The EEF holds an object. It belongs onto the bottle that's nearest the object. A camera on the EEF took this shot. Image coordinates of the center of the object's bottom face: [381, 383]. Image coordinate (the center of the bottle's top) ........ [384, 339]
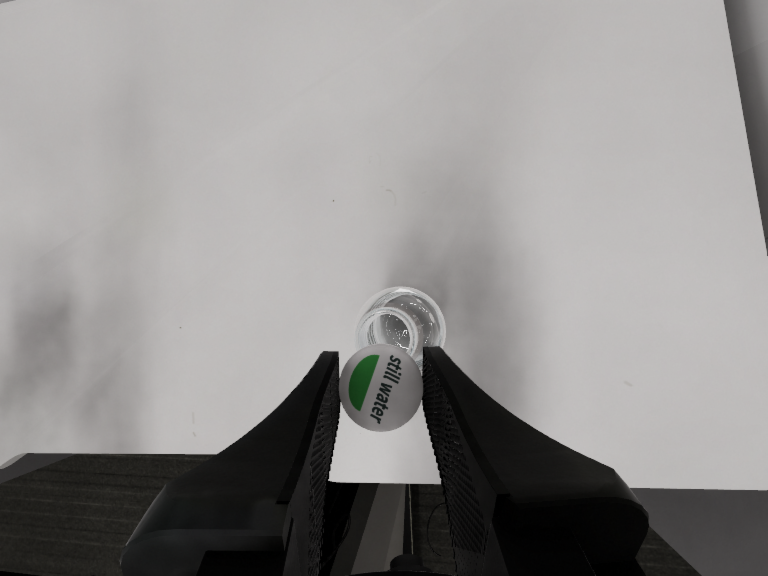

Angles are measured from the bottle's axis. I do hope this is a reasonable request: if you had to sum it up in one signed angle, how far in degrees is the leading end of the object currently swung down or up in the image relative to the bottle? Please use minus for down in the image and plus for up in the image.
-5°
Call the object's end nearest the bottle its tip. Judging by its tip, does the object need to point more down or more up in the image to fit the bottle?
up
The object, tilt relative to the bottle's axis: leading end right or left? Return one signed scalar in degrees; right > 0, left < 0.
-8
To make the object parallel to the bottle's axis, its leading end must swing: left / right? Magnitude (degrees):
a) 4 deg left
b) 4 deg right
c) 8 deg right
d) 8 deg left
c
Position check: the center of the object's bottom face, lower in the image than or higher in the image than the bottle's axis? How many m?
0.017 m lower
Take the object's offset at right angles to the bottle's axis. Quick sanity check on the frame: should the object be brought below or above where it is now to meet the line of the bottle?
Above
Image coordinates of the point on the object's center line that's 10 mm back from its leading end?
[381, 386]
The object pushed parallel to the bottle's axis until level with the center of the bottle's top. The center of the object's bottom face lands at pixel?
[383, 380]
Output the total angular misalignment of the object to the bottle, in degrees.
10
